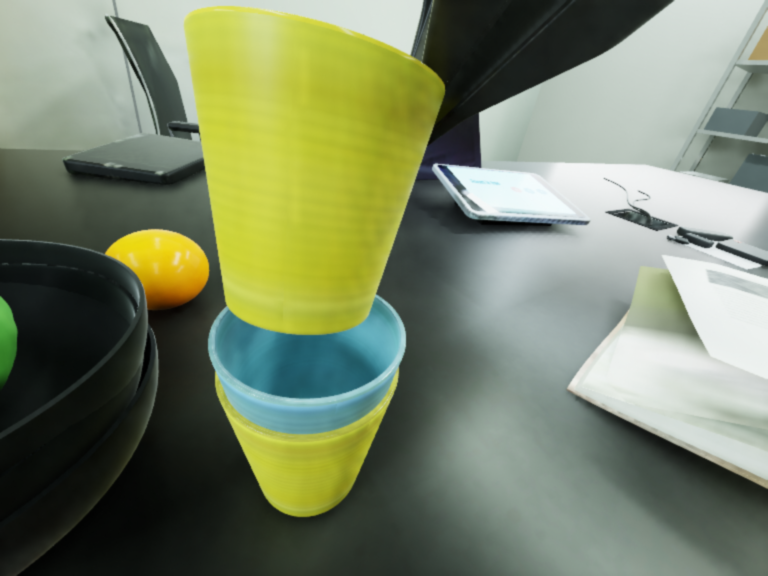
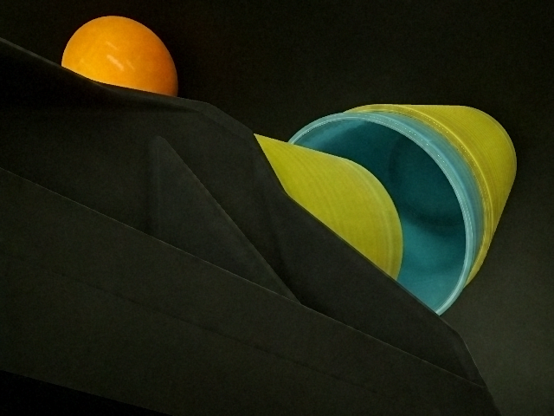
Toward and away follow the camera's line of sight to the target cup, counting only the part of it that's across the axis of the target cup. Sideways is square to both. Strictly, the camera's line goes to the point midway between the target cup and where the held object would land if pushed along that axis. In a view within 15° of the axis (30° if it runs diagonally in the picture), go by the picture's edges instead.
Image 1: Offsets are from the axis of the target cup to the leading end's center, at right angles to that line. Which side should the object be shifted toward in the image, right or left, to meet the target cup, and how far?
Right, 5.0 mm
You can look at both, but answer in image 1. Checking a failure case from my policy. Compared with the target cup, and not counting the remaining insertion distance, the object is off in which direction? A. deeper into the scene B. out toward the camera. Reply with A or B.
A
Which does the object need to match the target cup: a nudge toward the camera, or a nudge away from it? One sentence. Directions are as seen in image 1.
It needs a nudge toward the camera.
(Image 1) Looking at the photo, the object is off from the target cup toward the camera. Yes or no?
No
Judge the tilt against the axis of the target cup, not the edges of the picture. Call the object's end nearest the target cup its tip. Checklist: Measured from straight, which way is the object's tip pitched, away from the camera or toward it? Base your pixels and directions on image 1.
The tip is pitched 12° toward the camera.
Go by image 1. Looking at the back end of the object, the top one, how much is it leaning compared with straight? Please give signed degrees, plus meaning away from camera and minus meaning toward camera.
+12°
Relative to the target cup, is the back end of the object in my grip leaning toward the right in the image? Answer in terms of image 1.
Yes
